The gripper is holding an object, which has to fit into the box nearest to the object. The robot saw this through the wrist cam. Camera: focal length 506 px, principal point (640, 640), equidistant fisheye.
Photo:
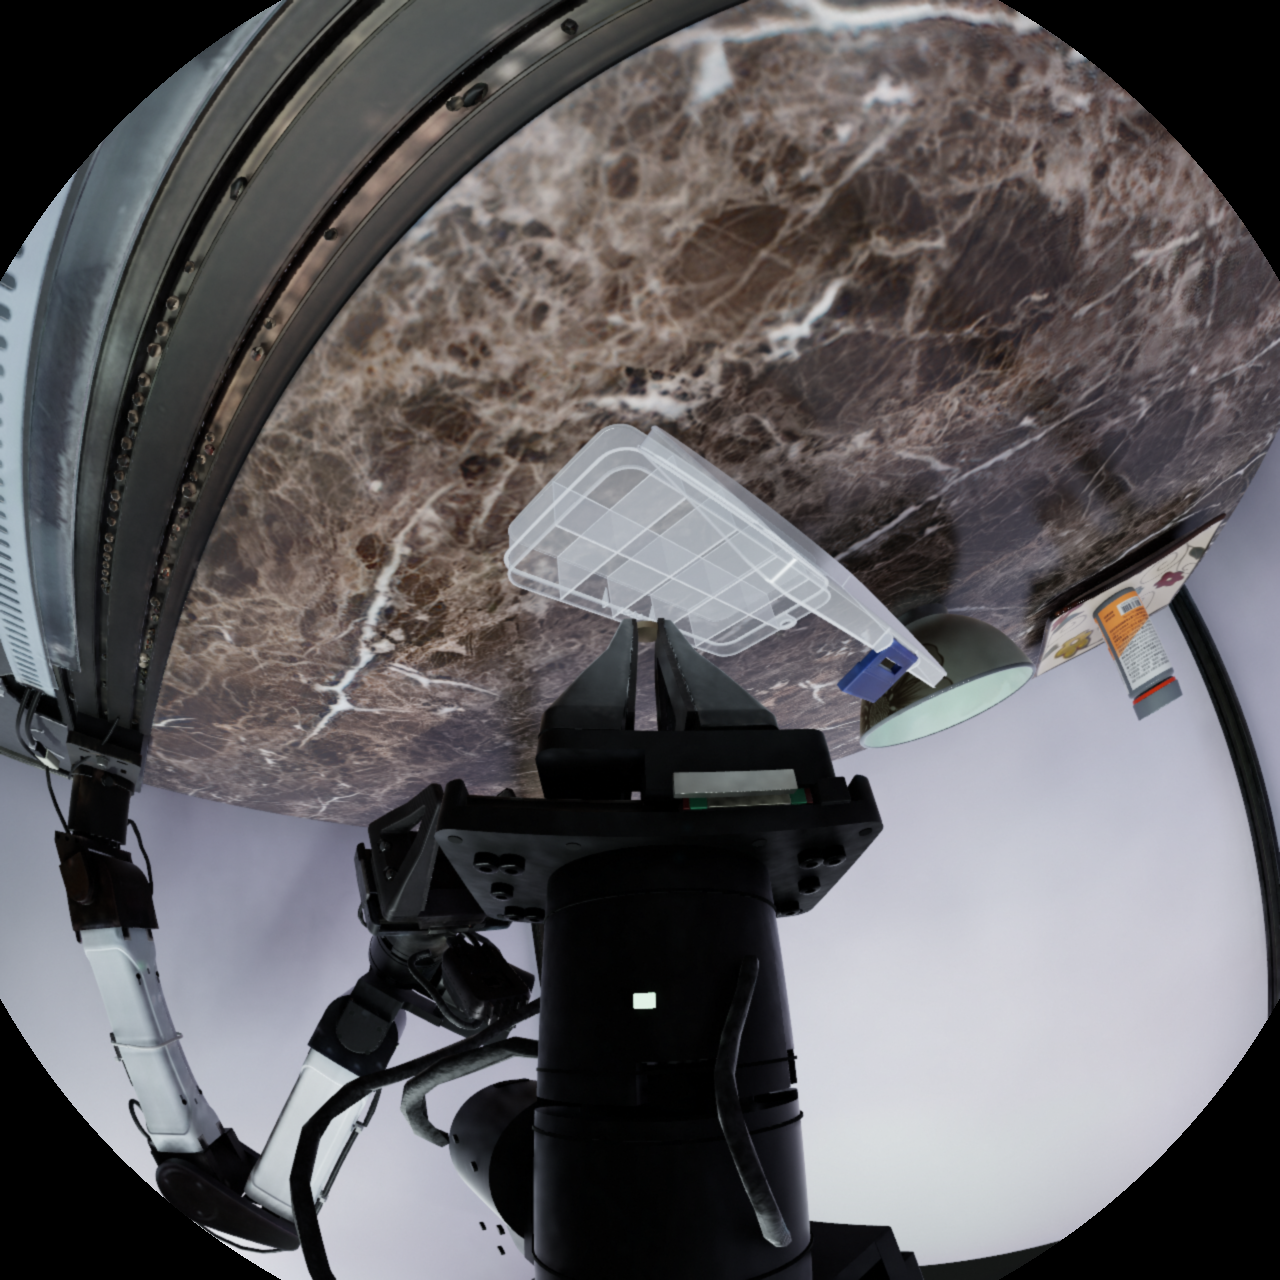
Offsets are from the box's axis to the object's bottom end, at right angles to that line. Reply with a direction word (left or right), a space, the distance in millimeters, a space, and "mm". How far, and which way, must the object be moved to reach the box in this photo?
right 7.7 mm

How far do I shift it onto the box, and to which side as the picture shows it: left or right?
7.7 mm to the right

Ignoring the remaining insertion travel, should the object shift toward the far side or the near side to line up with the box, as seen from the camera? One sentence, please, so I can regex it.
It should shift toward the near side.

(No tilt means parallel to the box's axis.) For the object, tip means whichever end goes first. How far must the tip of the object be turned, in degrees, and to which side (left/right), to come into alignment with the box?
8.6 degrees, left

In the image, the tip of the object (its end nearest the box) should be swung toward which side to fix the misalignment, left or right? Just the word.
left
